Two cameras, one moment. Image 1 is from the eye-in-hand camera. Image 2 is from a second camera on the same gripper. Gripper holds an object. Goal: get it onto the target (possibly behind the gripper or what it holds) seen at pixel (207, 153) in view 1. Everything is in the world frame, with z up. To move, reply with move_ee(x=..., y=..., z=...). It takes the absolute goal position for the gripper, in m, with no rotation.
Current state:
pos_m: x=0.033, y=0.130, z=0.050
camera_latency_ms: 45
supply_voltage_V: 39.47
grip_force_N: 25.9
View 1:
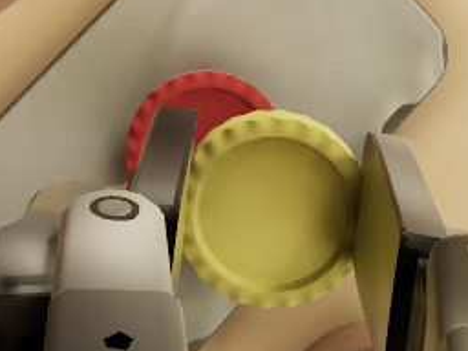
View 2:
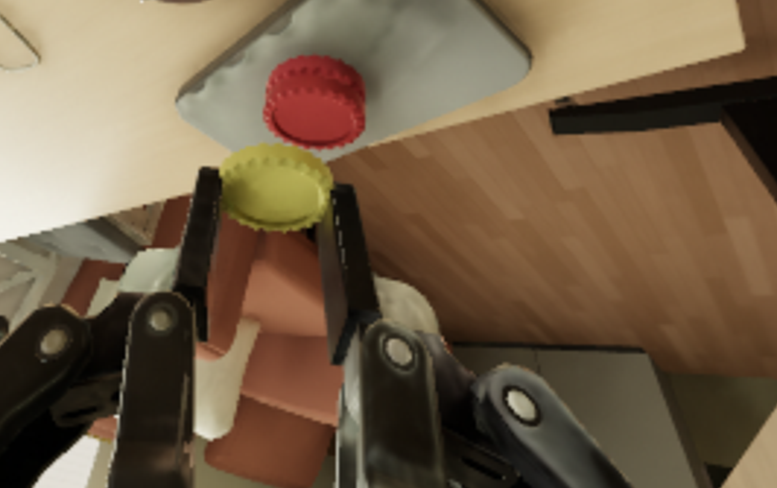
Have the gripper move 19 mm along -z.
move_ee(x=0.033, y=0.130, z=0.031)
